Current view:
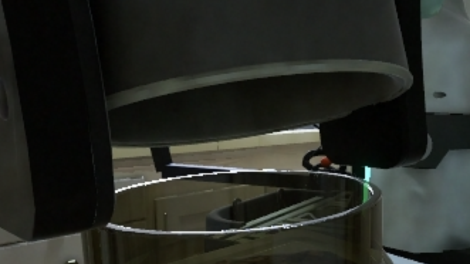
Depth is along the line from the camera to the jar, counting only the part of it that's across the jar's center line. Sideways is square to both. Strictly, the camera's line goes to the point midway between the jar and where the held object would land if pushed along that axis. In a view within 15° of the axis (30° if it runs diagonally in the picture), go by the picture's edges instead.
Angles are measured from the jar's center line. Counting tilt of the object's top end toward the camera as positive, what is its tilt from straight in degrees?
-14°
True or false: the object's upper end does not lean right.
true
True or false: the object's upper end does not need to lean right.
false
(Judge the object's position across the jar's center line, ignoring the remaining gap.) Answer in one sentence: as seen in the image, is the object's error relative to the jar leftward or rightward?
Its error is rightward.
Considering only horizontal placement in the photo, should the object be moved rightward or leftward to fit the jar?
It should be moved leftward.
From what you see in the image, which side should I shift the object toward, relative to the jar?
The left
